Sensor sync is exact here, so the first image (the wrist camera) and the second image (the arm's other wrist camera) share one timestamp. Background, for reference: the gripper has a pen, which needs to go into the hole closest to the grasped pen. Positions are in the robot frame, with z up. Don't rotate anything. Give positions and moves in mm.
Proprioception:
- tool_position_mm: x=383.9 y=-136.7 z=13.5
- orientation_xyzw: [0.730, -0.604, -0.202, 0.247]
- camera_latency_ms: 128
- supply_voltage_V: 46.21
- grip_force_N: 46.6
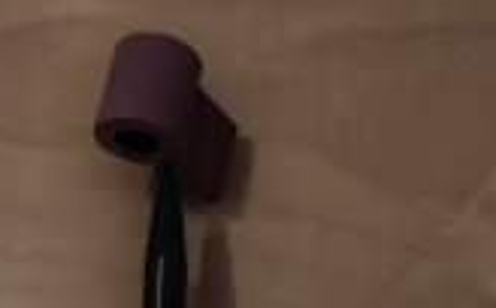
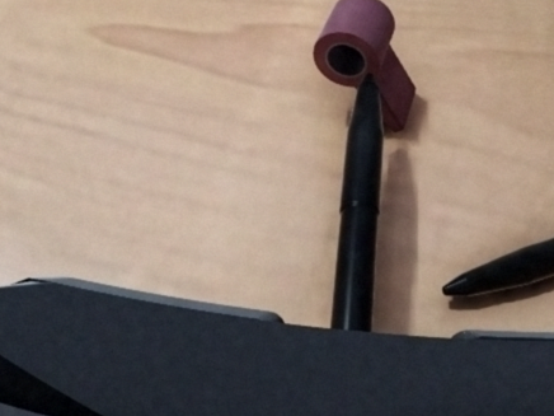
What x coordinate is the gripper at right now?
383.9
